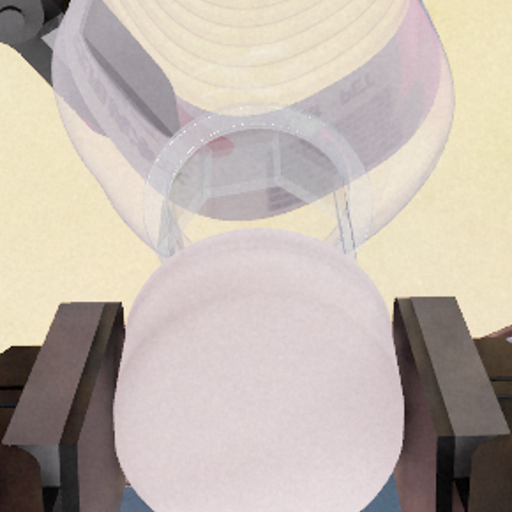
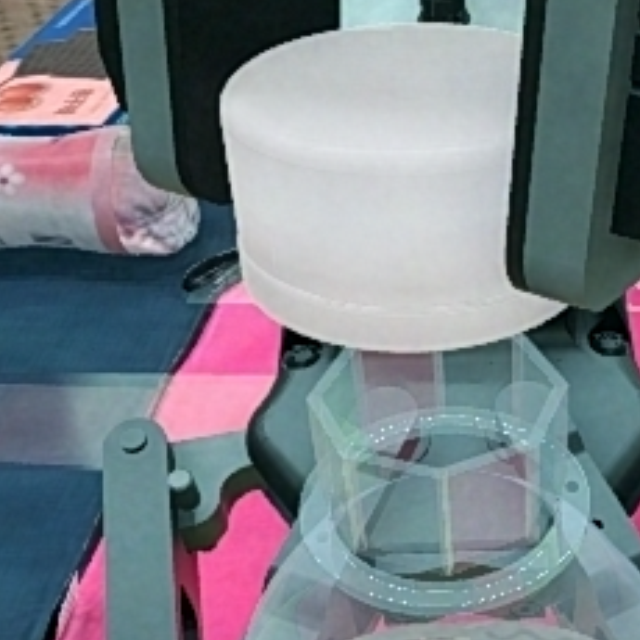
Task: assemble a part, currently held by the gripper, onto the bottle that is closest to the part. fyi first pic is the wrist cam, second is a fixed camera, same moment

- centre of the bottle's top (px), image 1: (259,266)
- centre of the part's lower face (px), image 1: (259,348)
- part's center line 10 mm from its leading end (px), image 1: (259,395)
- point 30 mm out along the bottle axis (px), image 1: (261,408)
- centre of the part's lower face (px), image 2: (418,258)
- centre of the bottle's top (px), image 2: (438,390)
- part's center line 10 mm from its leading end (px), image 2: (413,156)
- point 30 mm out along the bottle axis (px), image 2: (419,112)
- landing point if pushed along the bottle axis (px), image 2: (429,398)
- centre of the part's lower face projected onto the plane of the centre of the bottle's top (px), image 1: (258,276)

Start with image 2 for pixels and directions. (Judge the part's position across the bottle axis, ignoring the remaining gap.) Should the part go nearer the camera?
No

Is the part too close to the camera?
Yes.

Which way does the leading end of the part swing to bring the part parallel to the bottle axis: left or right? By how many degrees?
1° right

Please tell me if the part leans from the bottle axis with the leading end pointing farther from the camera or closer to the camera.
closer

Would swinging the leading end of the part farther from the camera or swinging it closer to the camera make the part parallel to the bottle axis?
farther
